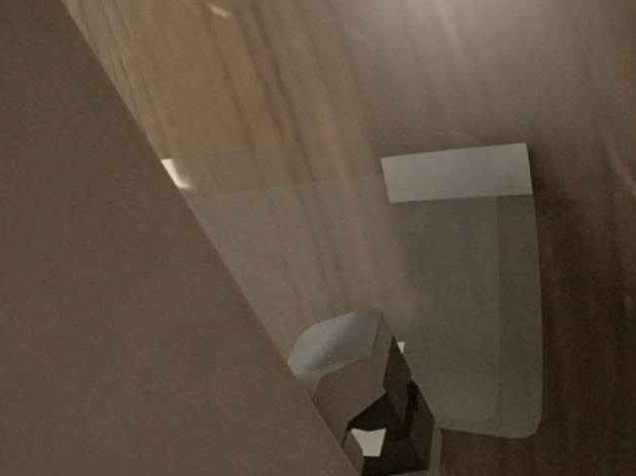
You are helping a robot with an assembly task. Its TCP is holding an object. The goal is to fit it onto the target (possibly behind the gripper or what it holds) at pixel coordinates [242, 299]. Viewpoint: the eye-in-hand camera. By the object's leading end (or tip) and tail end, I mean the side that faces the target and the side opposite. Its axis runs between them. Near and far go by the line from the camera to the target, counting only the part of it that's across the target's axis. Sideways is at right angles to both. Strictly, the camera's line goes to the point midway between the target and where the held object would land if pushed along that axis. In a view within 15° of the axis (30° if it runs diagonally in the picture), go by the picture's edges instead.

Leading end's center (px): [207, 267]
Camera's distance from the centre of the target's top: 13.8 cm
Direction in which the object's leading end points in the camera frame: [0.63, -0.38, 0.68]
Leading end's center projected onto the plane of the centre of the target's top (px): [213, 264]
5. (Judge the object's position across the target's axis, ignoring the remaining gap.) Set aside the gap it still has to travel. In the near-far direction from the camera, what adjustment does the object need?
Move it nearer the camera.
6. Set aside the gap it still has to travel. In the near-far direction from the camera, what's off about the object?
It's too far from the camera.
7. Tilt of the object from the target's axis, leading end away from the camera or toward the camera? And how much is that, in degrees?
1° toward
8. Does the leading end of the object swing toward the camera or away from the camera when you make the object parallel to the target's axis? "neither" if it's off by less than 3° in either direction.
neither
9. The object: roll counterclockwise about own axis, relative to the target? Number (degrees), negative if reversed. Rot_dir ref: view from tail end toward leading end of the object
-4
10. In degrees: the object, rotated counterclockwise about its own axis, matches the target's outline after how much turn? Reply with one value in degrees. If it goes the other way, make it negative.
4
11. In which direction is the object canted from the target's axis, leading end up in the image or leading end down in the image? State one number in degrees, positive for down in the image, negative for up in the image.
1
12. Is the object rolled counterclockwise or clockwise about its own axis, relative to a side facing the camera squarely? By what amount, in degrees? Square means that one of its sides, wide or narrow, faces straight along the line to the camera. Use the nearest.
22° clockwise
